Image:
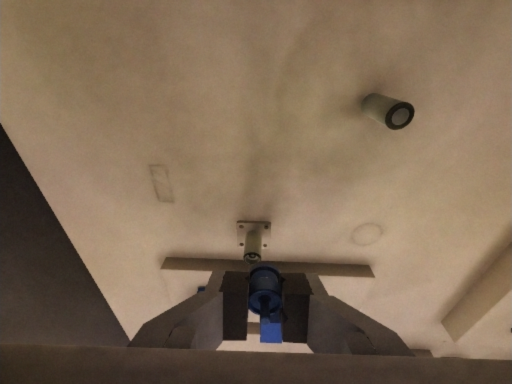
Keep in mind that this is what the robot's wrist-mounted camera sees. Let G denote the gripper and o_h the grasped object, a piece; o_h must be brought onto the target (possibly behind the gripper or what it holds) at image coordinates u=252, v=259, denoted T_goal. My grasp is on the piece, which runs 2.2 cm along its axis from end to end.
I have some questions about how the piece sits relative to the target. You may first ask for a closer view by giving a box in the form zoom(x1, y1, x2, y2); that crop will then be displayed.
zoom(200, 230, 320, 350)
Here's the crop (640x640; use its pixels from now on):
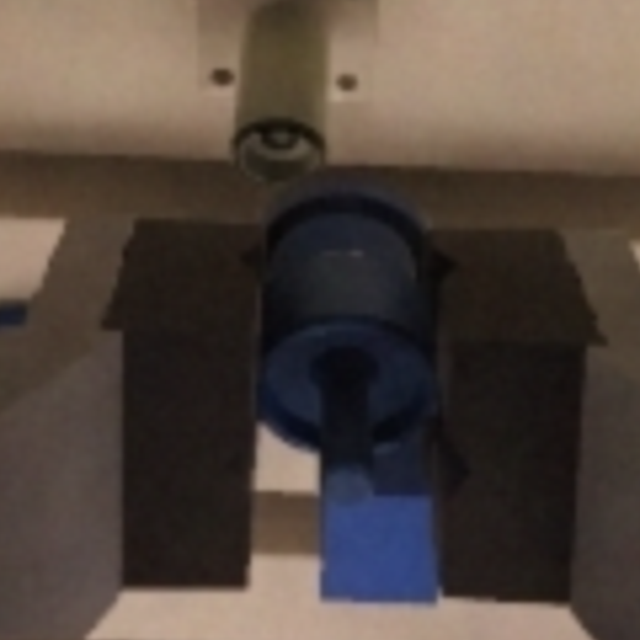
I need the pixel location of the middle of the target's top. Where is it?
(278, 157)
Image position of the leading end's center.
(341, 235)
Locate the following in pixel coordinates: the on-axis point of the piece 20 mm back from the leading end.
(346, 457)
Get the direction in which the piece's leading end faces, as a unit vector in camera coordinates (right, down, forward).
[0.02, -0.36, 0.93]
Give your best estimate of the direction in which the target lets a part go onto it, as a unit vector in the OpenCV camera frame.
[0.03, -0.53, 0.85]
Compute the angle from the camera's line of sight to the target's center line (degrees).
49°
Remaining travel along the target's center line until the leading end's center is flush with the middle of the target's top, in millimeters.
6.5 mm
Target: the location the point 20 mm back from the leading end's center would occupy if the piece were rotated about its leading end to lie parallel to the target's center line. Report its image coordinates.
(341, 494)
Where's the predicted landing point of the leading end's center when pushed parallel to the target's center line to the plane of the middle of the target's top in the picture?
(341, 171)
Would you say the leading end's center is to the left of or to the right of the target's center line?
Right
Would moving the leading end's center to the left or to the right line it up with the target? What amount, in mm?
Left, 5.4 mm
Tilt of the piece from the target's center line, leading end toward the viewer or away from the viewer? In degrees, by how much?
Away, 11°
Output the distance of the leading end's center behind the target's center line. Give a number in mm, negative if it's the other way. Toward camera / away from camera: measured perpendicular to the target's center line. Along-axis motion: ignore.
1.3
